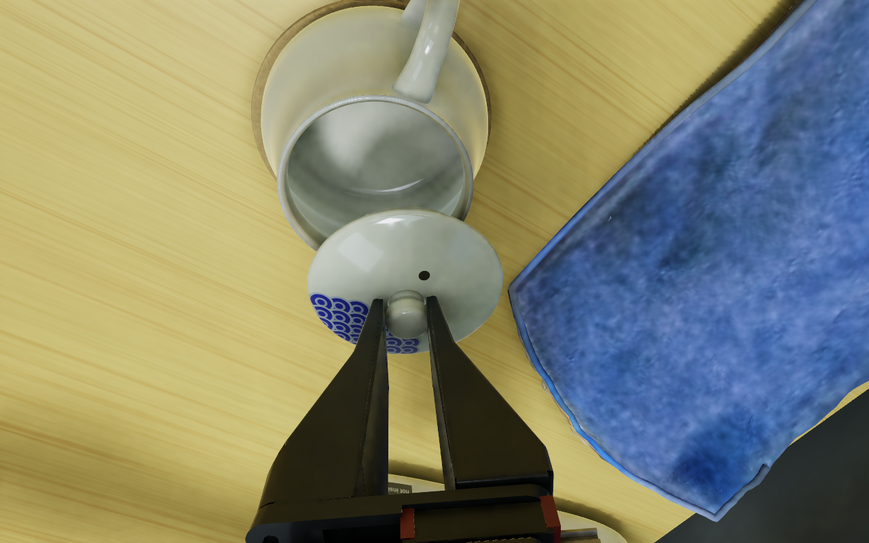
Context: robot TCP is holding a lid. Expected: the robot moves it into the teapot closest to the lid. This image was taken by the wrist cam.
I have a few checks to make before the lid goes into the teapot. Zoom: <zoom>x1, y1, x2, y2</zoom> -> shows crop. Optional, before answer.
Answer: <zoom>100, 0, 620, 520</zoom>
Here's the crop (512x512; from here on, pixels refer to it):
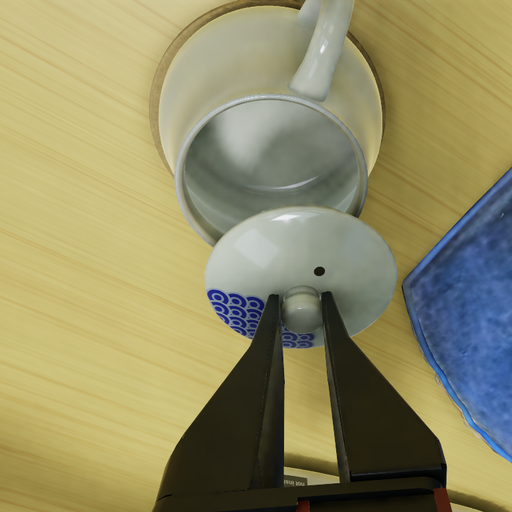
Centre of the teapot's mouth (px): (272, 187)
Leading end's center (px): (300, 262)
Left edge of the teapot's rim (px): (180, 189)
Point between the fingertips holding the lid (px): (304, 328)
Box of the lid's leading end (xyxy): [225, 201, 375, 314]
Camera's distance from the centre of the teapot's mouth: 21.0 cm
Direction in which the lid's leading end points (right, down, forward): [-0.06, -0.66, 0.75]
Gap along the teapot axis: 3.7 mm
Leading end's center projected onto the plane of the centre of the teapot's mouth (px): (300, 256)
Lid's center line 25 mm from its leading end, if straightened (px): (303, 307)
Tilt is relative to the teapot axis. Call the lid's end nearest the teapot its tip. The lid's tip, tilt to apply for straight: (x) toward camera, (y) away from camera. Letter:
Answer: y
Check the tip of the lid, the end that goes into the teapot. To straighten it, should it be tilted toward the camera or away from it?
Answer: Away from it
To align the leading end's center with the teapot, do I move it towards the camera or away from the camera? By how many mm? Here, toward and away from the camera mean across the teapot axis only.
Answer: Towards, 27.2 mm
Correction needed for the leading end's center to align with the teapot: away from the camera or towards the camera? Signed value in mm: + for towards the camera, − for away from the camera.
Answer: 27.2
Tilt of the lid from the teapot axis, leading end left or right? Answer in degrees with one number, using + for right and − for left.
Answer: 1
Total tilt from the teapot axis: 6°
